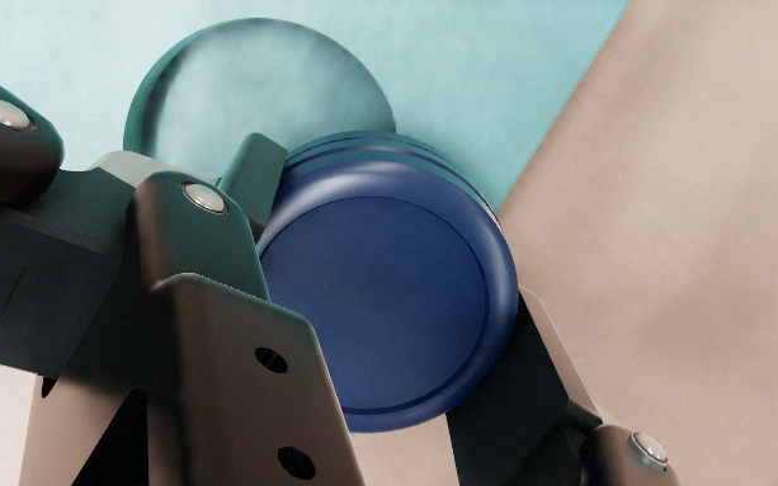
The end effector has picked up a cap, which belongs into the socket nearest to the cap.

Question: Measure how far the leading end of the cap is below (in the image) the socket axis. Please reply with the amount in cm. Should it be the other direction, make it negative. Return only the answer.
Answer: 1.61
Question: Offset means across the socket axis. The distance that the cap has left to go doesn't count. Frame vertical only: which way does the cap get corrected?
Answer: Toward the top
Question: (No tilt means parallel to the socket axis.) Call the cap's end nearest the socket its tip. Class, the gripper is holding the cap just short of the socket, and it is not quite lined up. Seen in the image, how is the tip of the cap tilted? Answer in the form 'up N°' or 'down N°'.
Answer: up 5°
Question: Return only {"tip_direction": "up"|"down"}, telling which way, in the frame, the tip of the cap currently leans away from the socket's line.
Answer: {"tip_direction": "up"}
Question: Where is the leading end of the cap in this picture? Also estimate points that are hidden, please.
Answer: (365, 259)
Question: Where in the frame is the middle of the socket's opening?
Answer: (263, 162)
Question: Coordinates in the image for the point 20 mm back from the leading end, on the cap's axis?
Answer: (368, 312)
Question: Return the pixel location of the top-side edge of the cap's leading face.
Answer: (365, 128)
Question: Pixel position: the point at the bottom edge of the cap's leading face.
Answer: (365, 374)
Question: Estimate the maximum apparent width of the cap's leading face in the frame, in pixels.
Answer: 265 px
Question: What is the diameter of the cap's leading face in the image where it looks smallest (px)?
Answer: 244 px
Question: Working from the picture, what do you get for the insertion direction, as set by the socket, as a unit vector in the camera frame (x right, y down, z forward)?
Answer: [-0.03, -0.29, 0.96]
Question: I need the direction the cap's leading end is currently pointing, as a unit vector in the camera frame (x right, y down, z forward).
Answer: [-0.03, -0.38, 0.93]
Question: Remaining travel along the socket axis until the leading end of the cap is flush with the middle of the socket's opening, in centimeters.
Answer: Hard to tell when looking along the axis: roughly 0.10 to 1.50 cm. A side view would settle it.
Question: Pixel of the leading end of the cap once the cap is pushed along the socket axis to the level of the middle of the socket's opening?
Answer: (365, 253)
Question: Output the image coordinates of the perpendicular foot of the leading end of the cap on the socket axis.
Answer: (260, 166)
